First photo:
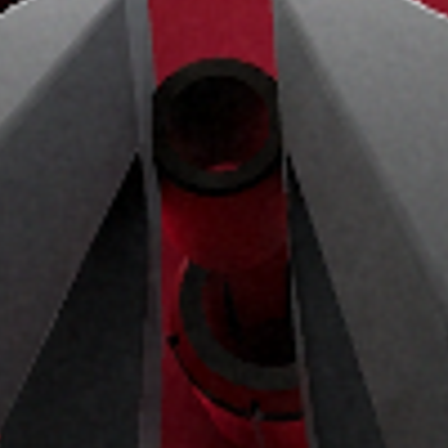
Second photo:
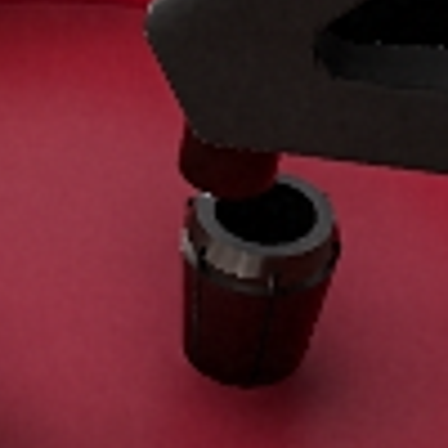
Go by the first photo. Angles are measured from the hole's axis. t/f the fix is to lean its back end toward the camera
false
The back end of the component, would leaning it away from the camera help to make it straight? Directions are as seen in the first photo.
Yes
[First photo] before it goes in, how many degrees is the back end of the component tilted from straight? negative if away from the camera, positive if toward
+3°
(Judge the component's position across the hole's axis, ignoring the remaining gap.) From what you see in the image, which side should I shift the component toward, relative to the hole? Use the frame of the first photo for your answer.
The right
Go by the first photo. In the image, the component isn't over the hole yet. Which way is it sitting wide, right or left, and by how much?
Left, 2.3 mm
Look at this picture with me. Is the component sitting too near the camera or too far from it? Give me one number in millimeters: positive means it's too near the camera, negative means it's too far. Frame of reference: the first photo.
-4.5 mm
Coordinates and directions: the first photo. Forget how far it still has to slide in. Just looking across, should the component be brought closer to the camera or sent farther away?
closer
